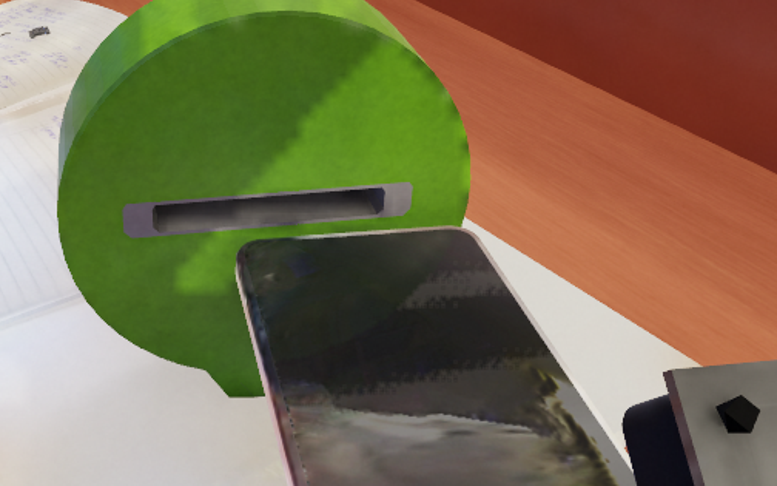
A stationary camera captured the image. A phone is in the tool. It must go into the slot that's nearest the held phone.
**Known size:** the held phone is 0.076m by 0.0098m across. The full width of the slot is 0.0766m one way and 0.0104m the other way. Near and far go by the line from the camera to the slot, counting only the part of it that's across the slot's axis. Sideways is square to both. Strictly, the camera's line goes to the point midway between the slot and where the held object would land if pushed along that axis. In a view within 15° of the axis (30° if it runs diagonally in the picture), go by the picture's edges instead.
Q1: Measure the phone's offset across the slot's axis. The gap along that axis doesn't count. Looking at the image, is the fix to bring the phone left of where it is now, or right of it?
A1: The fix is to bring it left.
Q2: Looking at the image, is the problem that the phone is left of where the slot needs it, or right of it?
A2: It's right of it.
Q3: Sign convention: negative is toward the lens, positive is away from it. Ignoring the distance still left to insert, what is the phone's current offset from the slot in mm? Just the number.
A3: 10
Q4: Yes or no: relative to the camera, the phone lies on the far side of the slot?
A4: Yes
